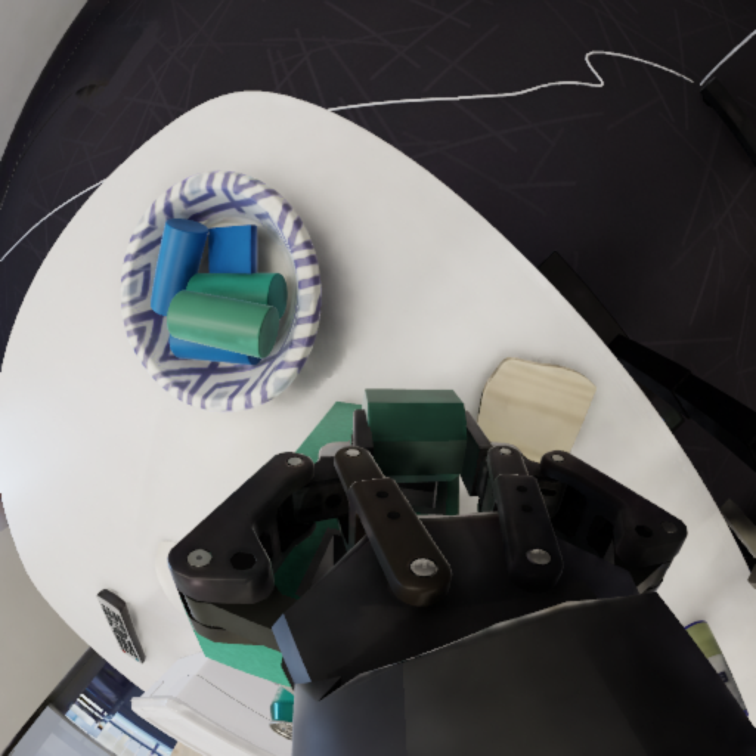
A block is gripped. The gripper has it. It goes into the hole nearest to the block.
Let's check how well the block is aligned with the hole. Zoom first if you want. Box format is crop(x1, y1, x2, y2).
crop(310, 360, 520, 570)
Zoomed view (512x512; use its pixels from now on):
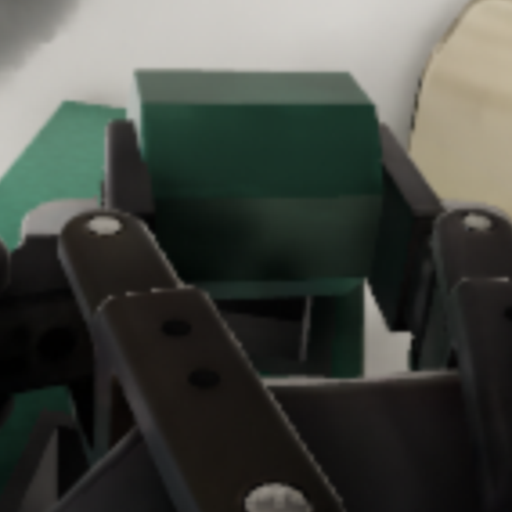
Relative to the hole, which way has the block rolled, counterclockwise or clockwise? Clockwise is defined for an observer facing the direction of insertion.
Counterclockwise
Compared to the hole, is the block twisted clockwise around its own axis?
No
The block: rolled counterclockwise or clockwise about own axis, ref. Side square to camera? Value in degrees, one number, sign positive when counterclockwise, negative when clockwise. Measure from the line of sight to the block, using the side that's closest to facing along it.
13
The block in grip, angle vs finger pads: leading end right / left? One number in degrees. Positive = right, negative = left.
0
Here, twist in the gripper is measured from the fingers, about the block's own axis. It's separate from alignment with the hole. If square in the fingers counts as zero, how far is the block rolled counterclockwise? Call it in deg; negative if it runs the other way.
2
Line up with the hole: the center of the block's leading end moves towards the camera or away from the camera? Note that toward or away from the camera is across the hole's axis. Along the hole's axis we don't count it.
Towards
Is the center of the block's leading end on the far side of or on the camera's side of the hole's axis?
Far side
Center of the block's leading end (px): (234, 275)
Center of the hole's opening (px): (200, 282)
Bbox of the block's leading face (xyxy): [125, 247, 349, 305]
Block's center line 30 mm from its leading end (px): (248, 130)
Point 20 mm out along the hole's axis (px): (209, 188)
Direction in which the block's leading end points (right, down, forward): [-0.05, 0.95, 0.32]
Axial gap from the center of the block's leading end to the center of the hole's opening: 1.2 mm
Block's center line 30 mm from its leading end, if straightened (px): (251, 129)
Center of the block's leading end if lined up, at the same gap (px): (200, 277)
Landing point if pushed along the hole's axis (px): (233, 280)
